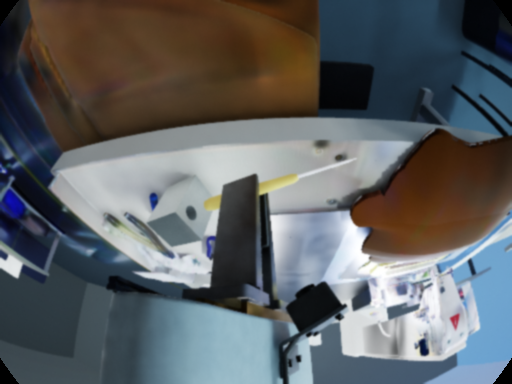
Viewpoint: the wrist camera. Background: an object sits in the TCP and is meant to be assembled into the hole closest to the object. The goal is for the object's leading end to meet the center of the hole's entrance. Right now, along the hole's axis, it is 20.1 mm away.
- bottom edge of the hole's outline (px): (193, 220)
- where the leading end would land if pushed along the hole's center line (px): (188, 211)
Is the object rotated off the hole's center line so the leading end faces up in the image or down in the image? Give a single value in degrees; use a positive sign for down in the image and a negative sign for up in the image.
-1
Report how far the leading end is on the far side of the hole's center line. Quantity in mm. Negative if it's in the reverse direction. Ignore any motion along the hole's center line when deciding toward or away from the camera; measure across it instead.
-3
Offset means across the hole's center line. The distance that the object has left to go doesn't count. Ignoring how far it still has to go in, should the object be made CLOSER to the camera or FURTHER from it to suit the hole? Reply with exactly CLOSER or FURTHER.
FURTHER
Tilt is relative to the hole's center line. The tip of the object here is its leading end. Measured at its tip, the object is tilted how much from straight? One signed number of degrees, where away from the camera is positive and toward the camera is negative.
-4°
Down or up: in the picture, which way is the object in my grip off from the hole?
up
